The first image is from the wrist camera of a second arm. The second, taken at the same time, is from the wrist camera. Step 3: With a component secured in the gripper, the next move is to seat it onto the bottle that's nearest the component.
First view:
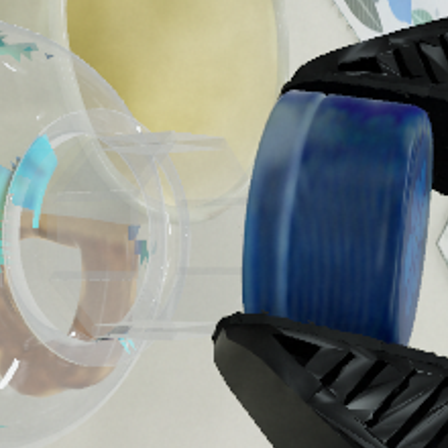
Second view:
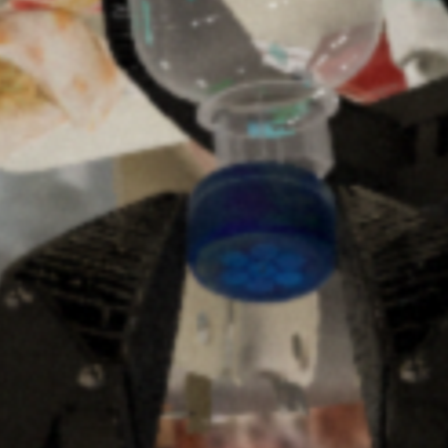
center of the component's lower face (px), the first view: (277, 222)
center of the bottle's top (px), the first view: (200, 235)
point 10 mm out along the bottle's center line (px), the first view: (269, 233)
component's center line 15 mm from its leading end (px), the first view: (403, 236)
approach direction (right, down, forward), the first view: [-0.85, 0.02, 0.53]
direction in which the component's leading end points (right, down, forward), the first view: [-0.98, -0.11, 0.18]
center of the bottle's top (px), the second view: (275, 173)
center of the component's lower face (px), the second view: (261, 205)
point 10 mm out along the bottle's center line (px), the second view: (280, 217)
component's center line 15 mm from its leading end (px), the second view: (262, 263)
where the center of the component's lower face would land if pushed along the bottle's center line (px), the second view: (258, 170)
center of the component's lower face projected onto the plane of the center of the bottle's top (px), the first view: (225, 223)

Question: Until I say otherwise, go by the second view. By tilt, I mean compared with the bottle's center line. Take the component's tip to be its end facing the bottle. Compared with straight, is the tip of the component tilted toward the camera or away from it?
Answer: The tip is tilted 23° away from the camera.

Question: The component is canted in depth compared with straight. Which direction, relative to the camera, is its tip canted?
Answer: Away from the camera

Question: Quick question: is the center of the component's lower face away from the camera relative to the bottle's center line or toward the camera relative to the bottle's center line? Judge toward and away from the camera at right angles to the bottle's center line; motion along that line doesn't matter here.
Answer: toward

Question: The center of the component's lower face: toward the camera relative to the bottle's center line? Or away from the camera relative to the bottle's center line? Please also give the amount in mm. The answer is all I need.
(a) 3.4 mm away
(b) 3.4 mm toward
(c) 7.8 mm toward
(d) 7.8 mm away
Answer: b

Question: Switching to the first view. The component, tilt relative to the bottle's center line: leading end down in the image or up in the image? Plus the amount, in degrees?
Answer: up, 8°

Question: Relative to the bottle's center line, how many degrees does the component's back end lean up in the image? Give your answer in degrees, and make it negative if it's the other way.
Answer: -8
